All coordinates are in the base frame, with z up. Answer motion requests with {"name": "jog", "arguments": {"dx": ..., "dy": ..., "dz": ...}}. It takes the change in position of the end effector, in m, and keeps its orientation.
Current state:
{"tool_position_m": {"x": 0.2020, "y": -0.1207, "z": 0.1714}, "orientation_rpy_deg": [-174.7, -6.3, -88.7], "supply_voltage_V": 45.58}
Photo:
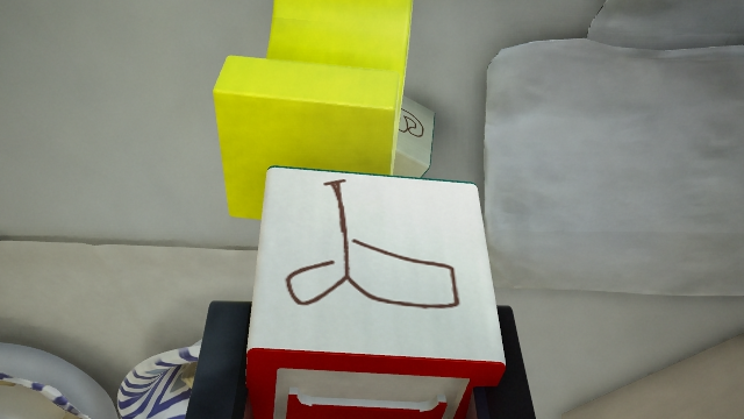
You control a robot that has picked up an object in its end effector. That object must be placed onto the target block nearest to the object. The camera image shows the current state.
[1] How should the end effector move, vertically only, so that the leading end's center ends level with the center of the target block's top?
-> {"name": "jog", "arguments": {"dx": 0.0000, "dy": 0.0000, "dz": -0.0163}}

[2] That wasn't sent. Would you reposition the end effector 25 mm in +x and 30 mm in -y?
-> {"name": "jog", "arguments": {"dx": 0.0250, "dy": -0.0300, "dz": 0.0000}}
